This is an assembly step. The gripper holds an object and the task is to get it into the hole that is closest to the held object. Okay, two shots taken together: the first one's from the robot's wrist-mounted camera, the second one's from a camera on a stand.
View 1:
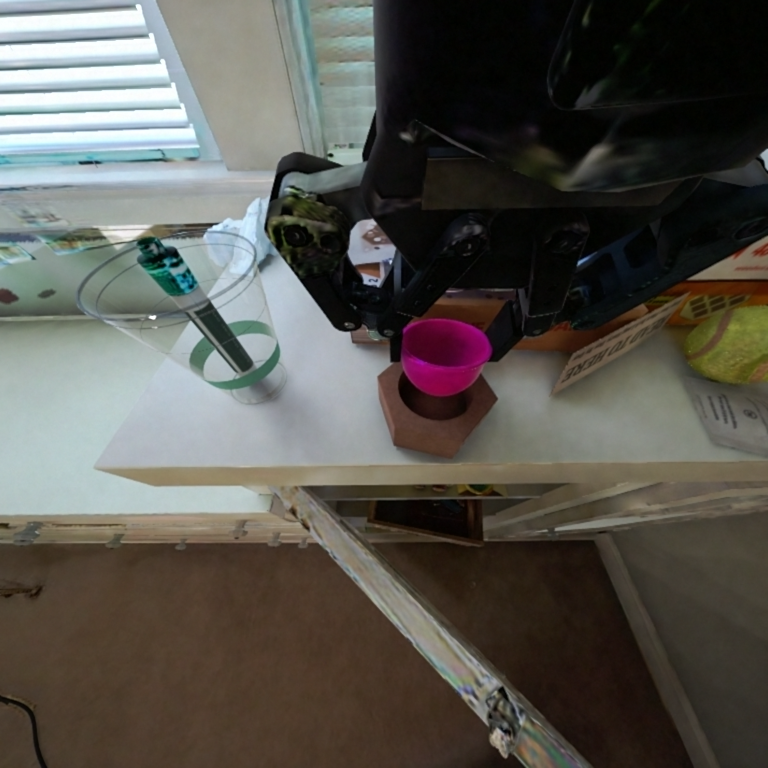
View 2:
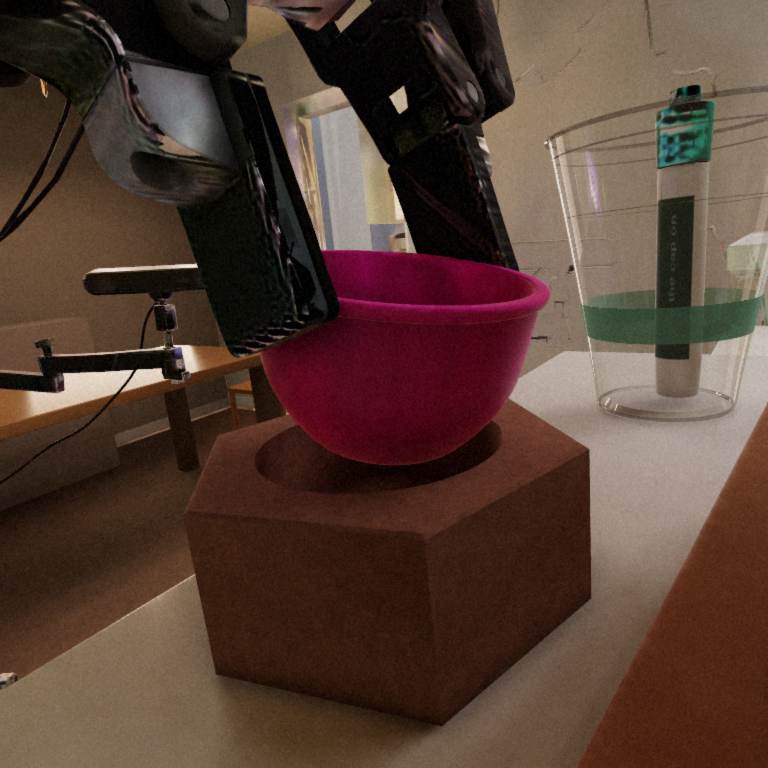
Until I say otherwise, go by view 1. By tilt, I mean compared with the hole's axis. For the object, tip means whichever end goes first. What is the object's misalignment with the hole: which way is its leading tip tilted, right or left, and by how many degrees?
Right, 3 degrees

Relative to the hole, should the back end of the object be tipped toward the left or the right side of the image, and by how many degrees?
Toward the right side, 3 degrees

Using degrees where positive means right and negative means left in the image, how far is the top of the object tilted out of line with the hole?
-3°

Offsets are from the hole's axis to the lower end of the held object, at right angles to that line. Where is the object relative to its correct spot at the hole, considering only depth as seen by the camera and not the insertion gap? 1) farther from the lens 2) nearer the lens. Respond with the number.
1

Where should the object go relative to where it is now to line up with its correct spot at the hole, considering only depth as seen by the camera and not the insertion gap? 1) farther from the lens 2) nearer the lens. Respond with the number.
2

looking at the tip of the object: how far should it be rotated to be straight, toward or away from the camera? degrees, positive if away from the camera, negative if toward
+12°

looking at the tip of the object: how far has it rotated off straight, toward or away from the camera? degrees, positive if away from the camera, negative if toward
-12°

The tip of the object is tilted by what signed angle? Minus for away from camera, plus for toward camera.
+12°
